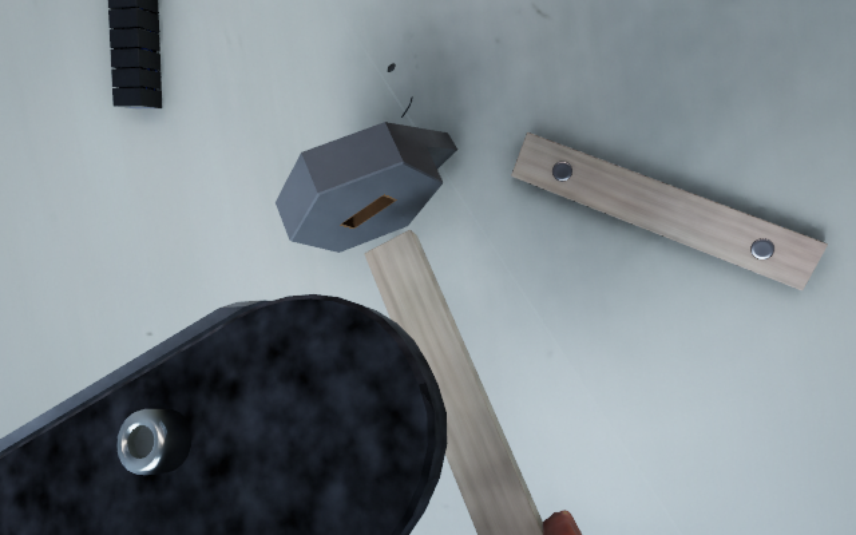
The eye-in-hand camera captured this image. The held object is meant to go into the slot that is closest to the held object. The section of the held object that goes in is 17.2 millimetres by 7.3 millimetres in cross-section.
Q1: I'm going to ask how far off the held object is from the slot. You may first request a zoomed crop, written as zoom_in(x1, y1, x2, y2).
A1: zoom_in(250, 110, 590, 450)
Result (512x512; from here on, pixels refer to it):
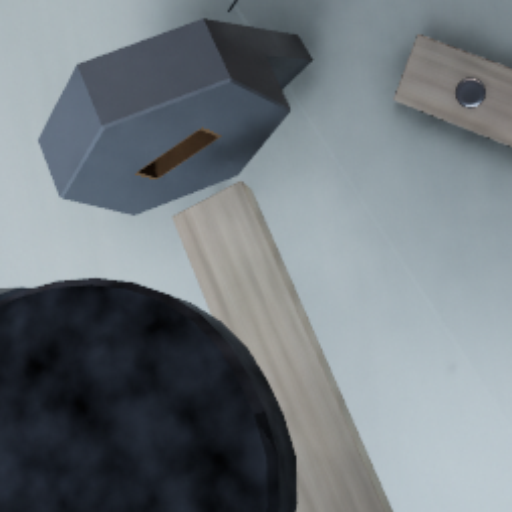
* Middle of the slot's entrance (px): (178, 154)
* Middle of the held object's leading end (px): (211, 202)
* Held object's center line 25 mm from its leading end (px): (255, 305)
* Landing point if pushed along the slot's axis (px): (186, 144)
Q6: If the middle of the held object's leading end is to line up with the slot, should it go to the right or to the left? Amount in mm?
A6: Left, 2.5 mm
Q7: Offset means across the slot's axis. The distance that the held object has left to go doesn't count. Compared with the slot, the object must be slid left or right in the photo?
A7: Left
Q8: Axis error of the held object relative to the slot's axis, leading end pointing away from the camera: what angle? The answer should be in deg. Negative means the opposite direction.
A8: 0.2
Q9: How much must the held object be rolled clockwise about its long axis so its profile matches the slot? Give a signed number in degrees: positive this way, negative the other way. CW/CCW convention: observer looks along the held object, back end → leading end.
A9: -11.3
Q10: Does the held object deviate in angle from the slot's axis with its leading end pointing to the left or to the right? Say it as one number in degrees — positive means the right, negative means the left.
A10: 0.5
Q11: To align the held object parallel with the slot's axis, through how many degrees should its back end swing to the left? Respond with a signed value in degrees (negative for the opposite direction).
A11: -0.5
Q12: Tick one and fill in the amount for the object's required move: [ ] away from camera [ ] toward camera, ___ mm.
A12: Away from camera, 3.1 mm
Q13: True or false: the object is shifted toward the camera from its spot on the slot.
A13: True
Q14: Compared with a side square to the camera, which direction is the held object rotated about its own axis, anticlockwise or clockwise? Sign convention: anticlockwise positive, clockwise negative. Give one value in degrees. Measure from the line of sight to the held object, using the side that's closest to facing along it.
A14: 13.0
